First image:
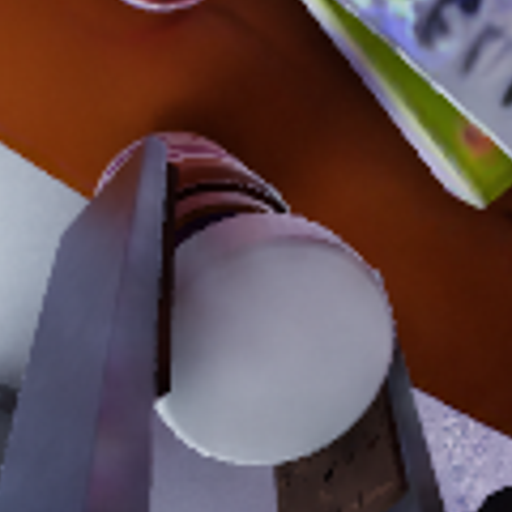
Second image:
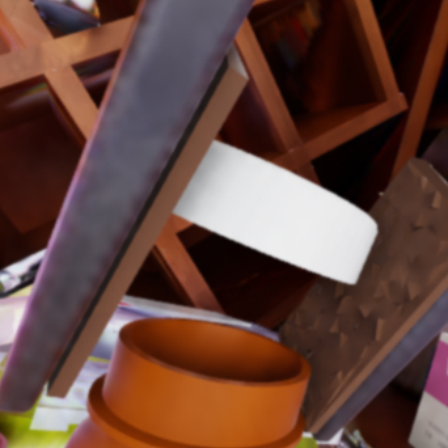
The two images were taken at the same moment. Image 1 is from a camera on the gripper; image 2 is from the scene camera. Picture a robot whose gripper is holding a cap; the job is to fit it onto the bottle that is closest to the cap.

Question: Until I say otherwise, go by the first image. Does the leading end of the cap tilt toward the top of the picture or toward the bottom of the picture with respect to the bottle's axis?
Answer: up

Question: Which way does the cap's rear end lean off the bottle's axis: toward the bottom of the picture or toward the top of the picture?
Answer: down

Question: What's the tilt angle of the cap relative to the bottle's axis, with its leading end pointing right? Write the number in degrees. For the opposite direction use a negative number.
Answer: -4

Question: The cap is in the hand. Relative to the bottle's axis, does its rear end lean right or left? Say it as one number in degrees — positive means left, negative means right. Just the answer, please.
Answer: -4
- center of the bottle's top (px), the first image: (227, 291)
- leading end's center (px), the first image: (255, 327)
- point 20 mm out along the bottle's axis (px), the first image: (255, 330)
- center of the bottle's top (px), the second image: (221, 347)
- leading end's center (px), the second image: (254, 240)
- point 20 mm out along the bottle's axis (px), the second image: (255, 233)
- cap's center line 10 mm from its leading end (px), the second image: (278, 185)
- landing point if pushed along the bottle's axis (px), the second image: (223, 347)
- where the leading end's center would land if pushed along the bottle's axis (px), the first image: (230, 291)
